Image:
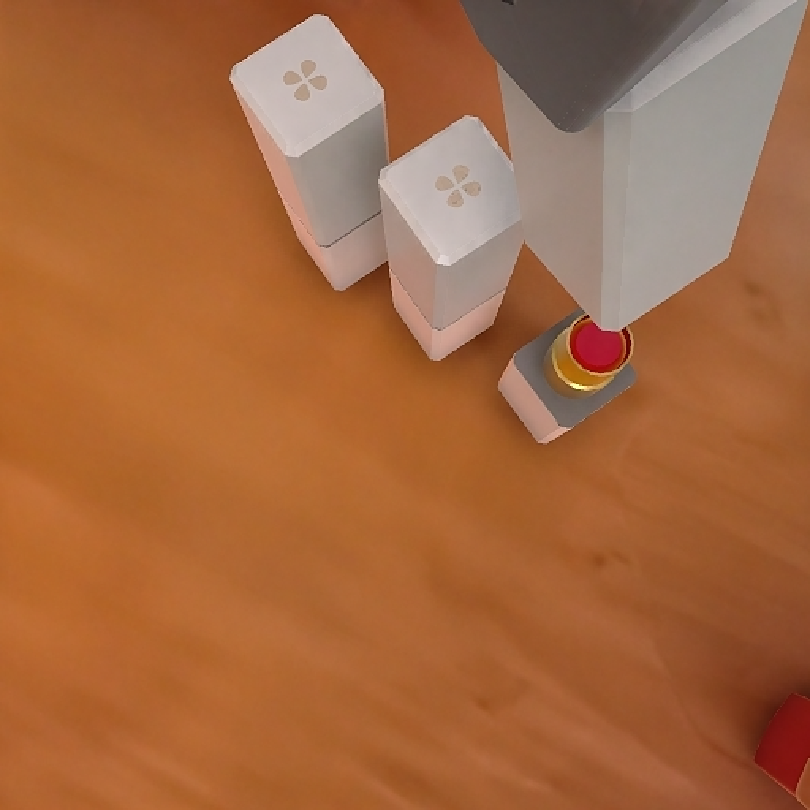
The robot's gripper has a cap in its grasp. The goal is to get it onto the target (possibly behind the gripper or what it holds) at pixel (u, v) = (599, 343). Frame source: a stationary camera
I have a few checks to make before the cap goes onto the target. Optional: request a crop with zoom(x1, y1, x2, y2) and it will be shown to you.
zoom(380, 0, 810, 430)
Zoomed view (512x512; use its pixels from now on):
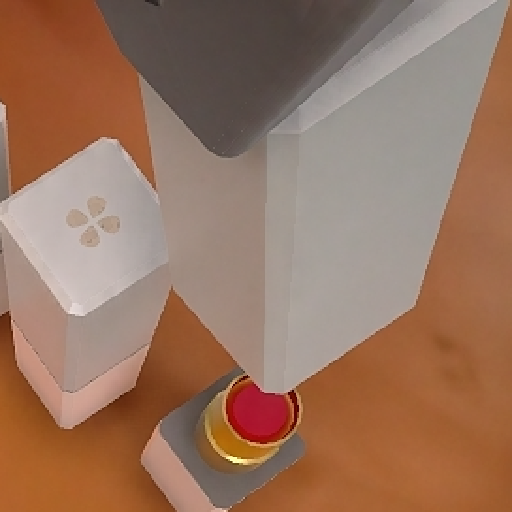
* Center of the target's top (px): [262, 408]
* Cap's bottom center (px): [290, 288]
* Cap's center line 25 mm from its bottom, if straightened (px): [365, 186]
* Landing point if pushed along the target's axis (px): [223, 379]
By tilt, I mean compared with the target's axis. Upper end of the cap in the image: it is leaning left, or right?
left
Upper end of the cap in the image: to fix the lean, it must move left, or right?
right
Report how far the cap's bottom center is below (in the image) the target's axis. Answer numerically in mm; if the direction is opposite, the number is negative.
-4.9
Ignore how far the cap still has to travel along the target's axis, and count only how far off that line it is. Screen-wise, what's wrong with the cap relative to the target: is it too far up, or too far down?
It's too far up on the screen.
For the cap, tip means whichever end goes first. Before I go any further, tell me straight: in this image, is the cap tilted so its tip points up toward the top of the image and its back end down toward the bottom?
No
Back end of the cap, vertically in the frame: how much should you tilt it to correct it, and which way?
11.4°, down
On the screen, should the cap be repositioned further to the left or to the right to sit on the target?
It should be repositioned further to the right.
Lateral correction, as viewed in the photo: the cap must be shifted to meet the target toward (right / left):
Right
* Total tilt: 17.1°
